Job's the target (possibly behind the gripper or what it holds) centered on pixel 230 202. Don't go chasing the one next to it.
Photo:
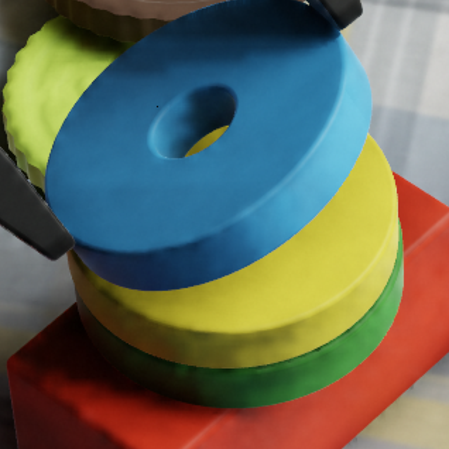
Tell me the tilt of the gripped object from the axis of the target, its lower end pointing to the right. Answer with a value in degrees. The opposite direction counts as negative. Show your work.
Lower end at (221, 161)
10 mm back along its center line: (184, 110)
If it were straight, that would be at (217, 108)
The difference has a component of 32.6 px to the left
At about 7.86 px/mm, that's 32.6 / 7.86 = 4.1 mm
Its top leans asin(4.1 / 10) = 24° that way, so its lower end points to the right
=> 24

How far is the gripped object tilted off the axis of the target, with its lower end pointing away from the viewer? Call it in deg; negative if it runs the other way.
-6

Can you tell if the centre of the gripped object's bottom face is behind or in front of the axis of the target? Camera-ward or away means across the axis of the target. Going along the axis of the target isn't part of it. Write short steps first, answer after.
Lower end at (221, 161), target at (230, 202)
Gap along the axis ≈ 10.5 mm
Pushed straight on, it lands at (225, 214)
Its miss has a component of 12.3 px toward the viewer
Scale that way ≈ 5.72 px/mm
Offset = 12.3 / 5.72 = 2.2 mm
=> In front
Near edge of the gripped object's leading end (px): (222, 280)
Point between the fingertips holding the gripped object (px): (216, 130)
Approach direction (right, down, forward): [0.04, 0.68, 0.74]
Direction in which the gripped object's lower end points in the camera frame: [0.46, 0.65, 0.60]
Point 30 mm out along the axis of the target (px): (218, 43)
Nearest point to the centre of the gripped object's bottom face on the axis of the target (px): (226, 148)
